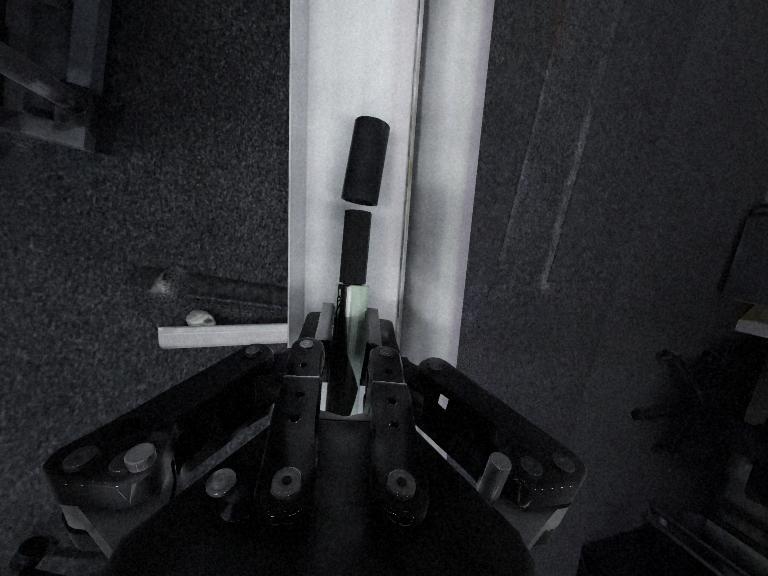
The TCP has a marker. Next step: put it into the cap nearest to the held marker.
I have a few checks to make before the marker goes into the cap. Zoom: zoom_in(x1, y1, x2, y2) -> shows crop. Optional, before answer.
zoom_in(260, 170, 420, 330)
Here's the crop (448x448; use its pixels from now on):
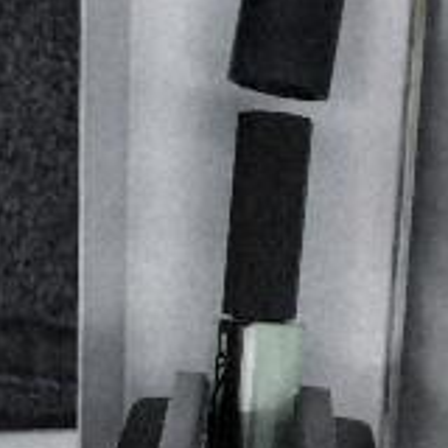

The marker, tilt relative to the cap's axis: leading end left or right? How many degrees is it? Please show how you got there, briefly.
Leading end at (276,117)
50 mm back along its center line: (252,391)
If it were straight, that would be at (229,386)
The difference has a component of 23.9 px right
At about 5.41 px/mm, that's 23.9 / 5.41 = 4.4 mm
Its tail end leans asin(4.4 / 50) = 5° that way, so its leading end points left
Final answer: 5° left

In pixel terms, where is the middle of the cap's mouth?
(277,90)

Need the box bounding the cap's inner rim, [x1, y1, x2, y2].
[236, 79, 318, 100]

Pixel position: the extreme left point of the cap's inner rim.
(236,81)

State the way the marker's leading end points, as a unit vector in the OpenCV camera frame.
[0.09, -0.99, -0.08]

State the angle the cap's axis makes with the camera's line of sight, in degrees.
82

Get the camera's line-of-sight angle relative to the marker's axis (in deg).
81

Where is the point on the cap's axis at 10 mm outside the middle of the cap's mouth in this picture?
(268,144)

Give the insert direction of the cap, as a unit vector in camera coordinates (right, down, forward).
[0.18, -0.98, -0.12]

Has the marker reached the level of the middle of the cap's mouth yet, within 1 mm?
No

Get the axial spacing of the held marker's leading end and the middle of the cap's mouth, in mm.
5.3

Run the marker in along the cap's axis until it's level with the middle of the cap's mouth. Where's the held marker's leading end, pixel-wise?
(281,87)

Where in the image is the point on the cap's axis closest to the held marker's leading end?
(272,119)

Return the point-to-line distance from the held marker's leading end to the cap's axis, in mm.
4.0
